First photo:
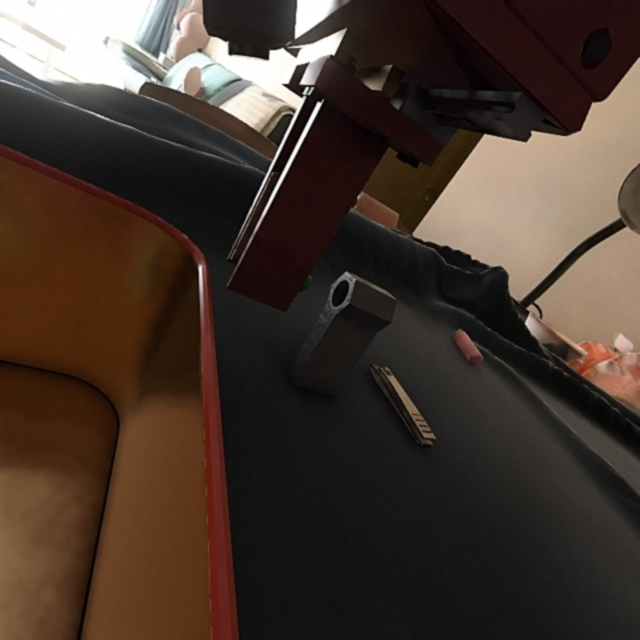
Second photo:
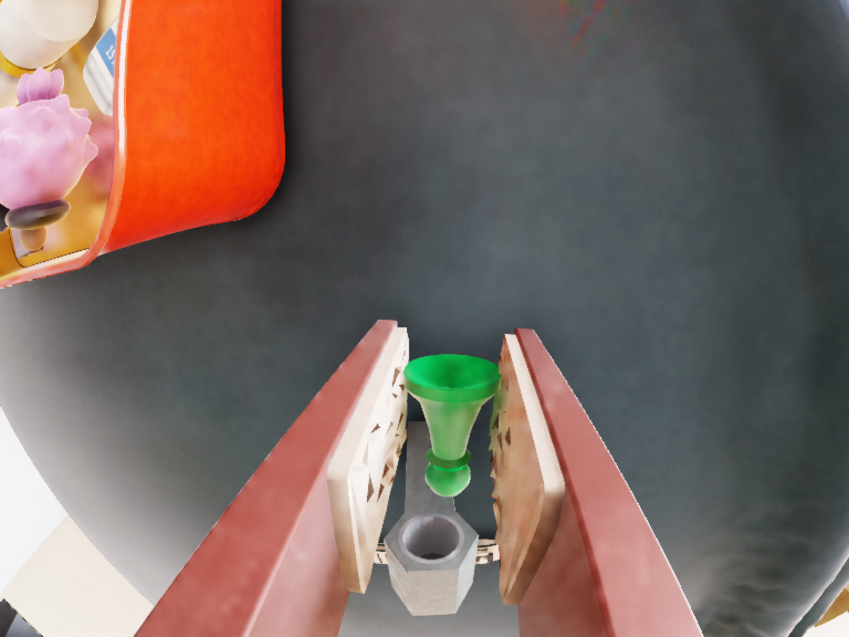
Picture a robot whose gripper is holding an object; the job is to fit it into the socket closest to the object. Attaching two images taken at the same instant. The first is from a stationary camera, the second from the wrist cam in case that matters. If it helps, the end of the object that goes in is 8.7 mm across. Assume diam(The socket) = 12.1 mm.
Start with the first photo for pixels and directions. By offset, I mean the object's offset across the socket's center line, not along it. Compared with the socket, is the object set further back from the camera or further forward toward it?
Further back
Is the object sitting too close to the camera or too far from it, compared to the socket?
Too far
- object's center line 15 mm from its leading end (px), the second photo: (450,427)
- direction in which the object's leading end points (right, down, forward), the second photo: [-0.01, 0.97, 0.23]
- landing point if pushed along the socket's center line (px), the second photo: (446,526)
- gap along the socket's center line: 12 mm
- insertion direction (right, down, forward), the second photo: [0.02, 0.94, 0.35]
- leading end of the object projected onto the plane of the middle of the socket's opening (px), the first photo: (334,295)
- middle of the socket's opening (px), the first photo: (340,293)
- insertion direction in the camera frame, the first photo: [0.81, 0.33, 0.47]
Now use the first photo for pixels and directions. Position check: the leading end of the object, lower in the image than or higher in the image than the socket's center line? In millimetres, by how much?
2 mm lower
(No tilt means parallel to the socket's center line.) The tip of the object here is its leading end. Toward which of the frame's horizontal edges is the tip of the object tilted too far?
Toward the top edge
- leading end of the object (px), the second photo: (446,490)
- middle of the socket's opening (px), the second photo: (431,537)
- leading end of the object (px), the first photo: (310,284)
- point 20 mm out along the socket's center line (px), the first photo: (299,274)
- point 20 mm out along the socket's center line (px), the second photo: (429,474)
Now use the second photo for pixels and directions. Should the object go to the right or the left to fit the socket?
It should go to the left.
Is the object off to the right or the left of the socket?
It's off to the right.
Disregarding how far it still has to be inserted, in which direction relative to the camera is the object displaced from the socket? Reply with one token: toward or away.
away
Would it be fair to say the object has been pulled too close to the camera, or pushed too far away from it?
pushed
